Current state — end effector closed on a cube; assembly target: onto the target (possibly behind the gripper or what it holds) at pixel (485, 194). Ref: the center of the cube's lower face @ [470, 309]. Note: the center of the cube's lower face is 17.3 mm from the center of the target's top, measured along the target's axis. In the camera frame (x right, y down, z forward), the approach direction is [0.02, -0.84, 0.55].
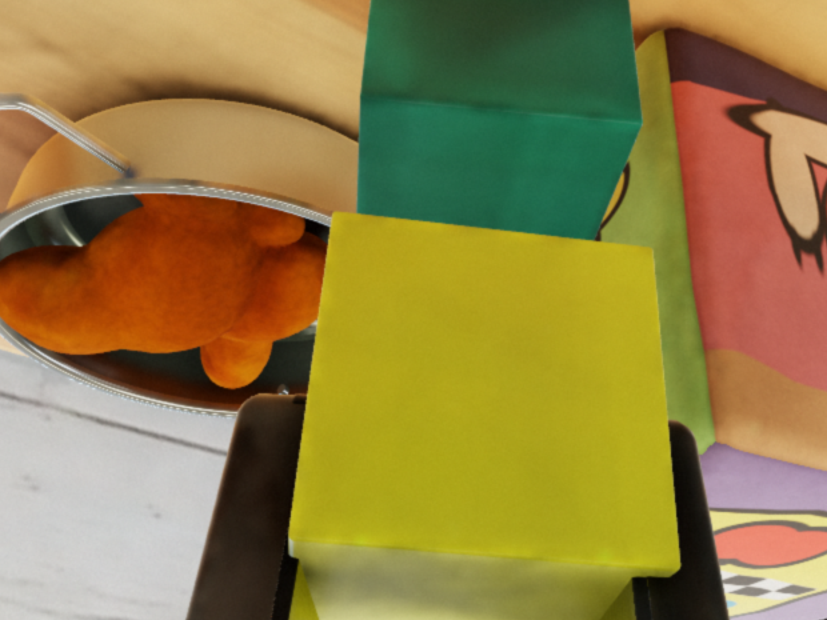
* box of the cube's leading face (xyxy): [323, 209, 654, 383]
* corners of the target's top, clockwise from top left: [358, 95], [646, 122], [583, 271], [353, 252]
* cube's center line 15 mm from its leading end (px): [464, 450]
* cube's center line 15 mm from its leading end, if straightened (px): [467, 450]
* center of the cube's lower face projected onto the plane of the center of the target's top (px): [472, 174]
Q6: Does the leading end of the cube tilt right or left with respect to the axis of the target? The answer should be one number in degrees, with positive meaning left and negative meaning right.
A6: -0.9
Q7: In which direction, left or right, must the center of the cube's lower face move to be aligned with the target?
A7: right
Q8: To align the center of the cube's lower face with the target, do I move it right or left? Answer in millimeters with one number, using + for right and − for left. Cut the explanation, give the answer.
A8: 1
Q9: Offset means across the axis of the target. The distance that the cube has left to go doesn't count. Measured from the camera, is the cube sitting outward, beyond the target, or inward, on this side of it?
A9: Inward
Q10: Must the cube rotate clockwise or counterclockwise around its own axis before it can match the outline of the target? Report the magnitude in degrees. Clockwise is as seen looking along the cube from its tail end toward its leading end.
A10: 2.0° counterclockwise
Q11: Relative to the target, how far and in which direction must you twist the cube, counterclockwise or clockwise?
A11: Twist it 2.0° counterclockwise.
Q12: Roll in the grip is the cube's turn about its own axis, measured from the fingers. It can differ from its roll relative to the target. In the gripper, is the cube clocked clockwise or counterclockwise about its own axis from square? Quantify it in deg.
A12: 5.7° clockwise
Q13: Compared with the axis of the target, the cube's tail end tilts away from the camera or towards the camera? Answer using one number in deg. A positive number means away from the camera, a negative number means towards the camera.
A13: 0.4
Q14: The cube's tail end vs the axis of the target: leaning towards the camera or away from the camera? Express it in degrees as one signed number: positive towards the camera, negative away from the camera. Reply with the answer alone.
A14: -0.4
